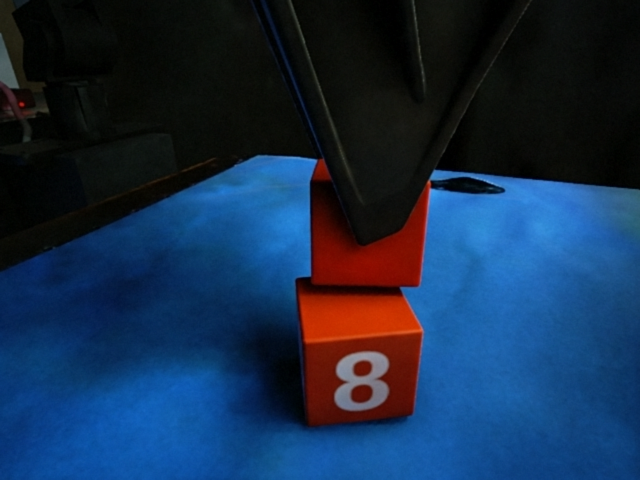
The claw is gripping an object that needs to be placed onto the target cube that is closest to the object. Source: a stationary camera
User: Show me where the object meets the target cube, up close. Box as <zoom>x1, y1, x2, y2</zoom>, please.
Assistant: <zoom>220, 200, 470, 450</zoom>
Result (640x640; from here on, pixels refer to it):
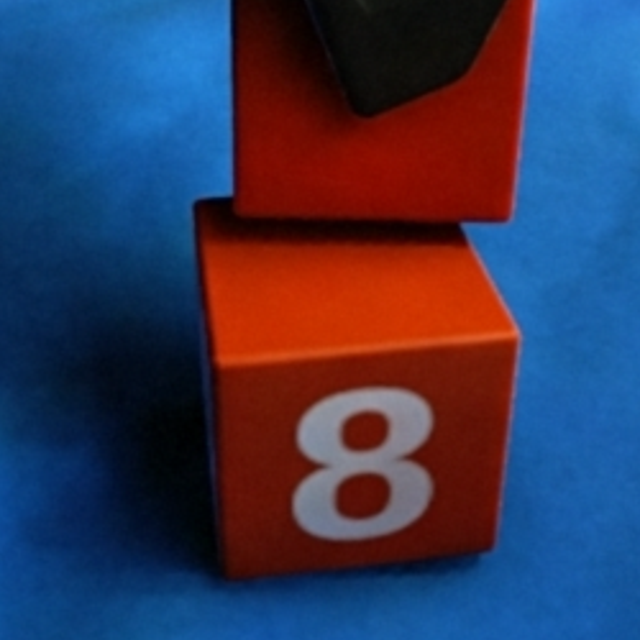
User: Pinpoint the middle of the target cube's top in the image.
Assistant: [339, 256]
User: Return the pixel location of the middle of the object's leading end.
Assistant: [365, 163]
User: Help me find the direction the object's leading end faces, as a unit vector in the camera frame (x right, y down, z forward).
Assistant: [0.00, 0.93, 0.37]
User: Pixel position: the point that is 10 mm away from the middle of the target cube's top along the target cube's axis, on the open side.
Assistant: [340, 174]
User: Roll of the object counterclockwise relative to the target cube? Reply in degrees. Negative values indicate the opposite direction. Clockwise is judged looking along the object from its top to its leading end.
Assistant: -9.8
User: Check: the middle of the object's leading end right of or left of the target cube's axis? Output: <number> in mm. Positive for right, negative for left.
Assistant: 2.7
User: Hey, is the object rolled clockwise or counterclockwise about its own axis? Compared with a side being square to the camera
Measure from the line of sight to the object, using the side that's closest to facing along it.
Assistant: counterclockwise
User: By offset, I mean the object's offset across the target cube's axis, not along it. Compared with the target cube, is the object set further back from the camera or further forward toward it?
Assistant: Further back
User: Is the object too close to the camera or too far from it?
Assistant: Too far
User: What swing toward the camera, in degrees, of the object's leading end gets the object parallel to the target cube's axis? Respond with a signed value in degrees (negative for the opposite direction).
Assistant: -3.9
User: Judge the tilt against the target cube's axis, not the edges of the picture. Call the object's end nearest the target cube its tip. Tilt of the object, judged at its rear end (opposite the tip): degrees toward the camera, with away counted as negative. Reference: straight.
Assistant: -3.9°
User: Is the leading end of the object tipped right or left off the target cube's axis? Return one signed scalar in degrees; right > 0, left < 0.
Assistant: -0.6
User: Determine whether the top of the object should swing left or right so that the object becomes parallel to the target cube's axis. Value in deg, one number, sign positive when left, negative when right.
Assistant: 0.6
